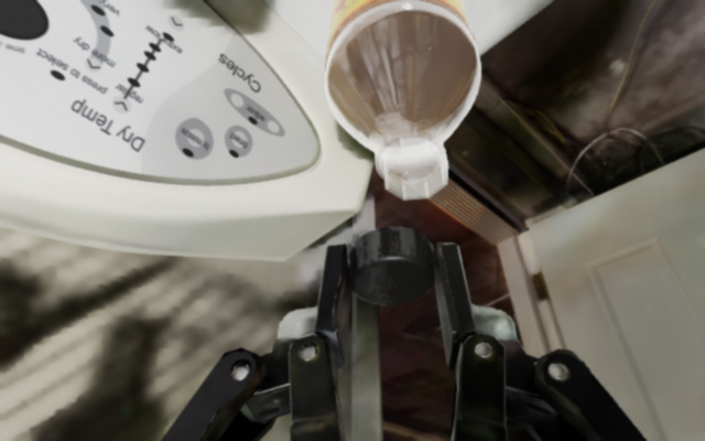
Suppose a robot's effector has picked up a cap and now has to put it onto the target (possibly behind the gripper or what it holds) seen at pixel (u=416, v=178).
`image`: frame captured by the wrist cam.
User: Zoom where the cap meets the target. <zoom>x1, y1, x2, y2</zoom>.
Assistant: <zoom>270, 120, 480, 330</zoom>
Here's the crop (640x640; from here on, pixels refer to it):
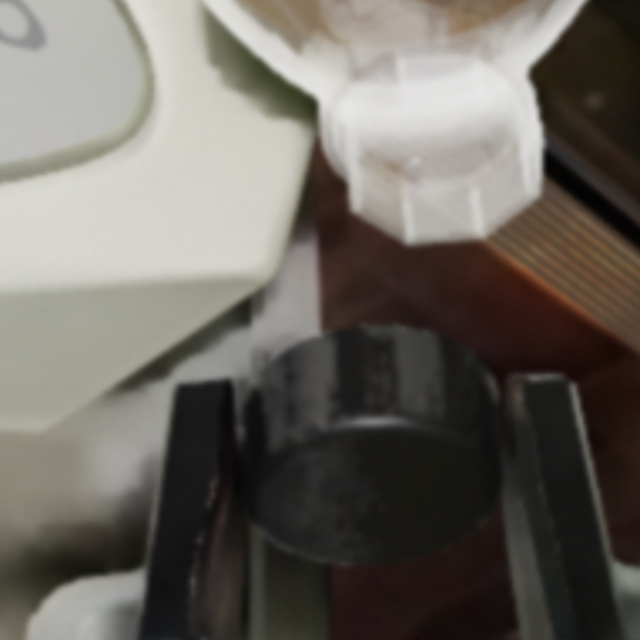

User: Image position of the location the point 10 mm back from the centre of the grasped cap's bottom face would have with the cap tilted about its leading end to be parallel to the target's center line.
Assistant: (373, 478)

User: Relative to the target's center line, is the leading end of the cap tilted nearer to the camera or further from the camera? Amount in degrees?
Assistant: 0°

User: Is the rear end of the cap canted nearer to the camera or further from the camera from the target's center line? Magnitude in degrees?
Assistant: 0°

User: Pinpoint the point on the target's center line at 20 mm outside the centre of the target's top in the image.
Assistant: (460, 303)

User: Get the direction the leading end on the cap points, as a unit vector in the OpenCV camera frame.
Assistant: [0.01, -0.75, 0.66]

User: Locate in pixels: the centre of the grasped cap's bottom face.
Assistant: (369, 406)

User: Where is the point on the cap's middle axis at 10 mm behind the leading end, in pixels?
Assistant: (372, 477)

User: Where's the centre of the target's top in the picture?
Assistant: (444, 177)

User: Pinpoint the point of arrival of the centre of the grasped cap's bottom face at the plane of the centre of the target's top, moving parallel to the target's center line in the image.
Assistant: (359, 259)

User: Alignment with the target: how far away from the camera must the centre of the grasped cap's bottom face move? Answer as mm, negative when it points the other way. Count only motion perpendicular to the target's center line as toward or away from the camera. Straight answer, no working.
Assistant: -12.9

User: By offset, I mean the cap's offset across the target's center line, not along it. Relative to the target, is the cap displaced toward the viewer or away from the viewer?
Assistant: Away from the viewer

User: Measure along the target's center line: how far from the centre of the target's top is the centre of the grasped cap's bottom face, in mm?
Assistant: 23.4 mm
